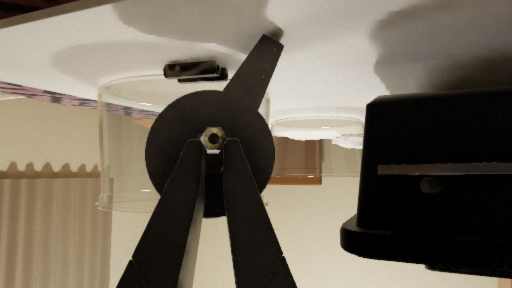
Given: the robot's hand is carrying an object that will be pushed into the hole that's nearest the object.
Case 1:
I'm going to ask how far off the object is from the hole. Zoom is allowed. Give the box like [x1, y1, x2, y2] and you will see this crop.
[160, 100, 260, 200]
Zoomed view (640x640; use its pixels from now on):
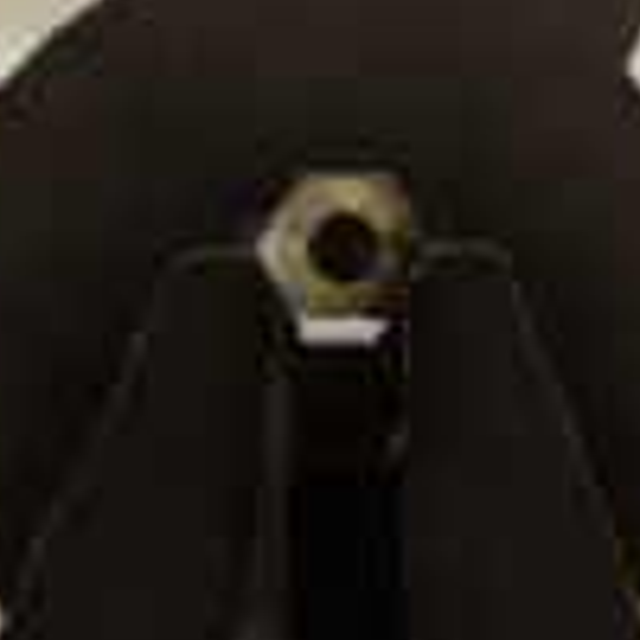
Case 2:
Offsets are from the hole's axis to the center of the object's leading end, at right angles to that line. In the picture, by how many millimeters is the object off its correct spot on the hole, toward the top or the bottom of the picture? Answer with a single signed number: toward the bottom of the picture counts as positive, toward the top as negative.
-2.6 mm
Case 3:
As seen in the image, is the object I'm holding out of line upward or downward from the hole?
upward
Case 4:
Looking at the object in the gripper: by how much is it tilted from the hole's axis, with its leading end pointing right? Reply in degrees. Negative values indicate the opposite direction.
0
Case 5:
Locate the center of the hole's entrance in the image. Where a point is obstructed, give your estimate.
(327, 342)
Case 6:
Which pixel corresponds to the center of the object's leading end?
(337, 282)
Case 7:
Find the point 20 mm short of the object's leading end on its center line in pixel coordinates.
(343, 253)
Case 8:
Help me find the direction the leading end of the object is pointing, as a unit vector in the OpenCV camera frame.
[-0.12, 0.06, 0.99]
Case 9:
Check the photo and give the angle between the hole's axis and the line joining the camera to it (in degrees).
3°
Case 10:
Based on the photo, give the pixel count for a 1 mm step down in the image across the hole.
20.9
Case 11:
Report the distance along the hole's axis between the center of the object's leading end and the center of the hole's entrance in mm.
Hard to tell when looking along the axis: roughly 0 to 10 mm. A side view would help.
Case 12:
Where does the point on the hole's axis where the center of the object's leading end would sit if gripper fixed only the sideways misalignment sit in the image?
(328, 337)
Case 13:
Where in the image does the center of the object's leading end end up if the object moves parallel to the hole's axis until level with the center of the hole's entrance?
(336, 288)
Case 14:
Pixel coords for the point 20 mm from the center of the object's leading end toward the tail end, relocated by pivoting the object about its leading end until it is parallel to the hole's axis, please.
(342, 246)
